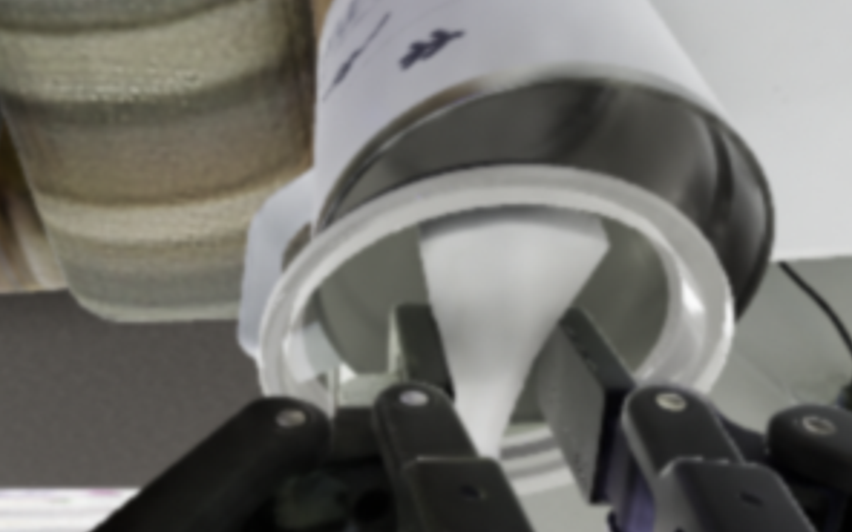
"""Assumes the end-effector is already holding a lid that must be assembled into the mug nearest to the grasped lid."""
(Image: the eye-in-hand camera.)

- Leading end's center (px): (480, 329)
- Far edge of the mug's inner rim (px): (559, 416)
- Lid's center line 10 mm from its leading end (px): (488, 366)
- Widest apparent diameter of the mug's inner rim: 454 px
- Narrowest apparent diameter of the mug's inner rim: 325 px
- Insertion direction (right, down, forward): [0.03, -0.66, 0.75]
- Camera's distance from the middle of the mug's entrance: 17.1 cm
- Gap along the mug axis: 2 mm
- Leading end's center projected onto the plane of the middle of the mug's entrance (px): (479, 322)
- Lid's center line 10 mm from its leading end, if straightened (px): (487, 365)
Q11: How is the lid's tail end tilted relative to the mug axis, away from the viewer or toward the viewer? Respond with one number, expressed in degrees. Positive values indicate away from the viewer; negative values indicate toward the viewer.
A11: 1.5
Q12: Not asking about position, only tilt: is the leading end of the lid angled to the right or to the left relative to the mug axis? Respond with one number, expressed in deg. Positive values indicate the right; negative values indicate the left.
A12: -0.5
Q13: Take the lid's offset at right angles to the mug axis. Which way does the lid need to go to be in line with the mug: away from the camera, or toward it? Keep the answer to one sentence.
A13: It needs to go toward the camera.
